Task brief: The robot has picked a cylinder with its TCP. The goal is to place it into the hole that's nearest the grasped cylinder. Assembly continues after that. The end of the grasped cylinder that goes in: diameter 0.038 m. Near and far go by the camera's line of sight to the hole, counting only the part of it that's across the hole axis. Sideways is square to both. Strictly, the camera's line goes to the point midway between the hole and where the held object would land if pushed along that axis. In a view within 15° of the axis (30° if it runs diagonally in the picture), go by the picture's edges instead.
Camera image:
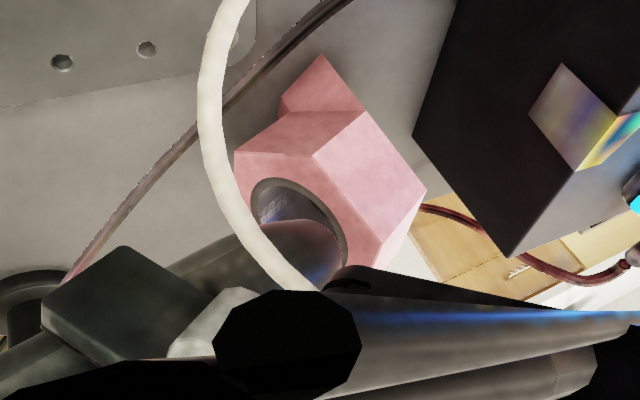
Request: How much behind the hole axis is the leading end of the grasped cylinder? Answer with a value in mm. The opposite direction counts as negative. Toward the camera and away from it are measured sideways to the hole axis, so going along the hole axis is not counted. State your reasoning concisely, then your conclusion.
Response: Leading end at (313, 250), hole at (296, 229)
Gap along the axis ≈ 13.8 mm
Pushed straight in, it lands at (334, 228)
Its miss has a component of 27.1 px toward the viewer
Scale that way ≈ 1.52 px/mm
Offset = 27.1 / 1.52 = 17.8 mm
Answer: -17.8
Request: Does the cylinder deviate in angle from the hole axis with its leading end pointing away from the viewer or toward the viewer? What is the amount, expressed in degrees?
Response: 16 degrees away
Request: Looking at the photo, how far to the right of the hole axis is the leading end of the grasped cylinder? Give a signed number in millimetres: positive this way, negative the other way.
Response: 10.1
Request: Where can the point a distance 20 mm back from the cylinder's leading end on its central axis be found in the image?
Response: (280, 274)
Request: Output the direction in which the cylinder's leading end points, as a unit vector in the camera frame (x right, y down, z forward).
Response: [0.51, -0.30, 0.81]
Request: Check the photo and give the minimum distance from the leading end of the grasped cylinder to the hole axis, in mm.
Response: 20.5
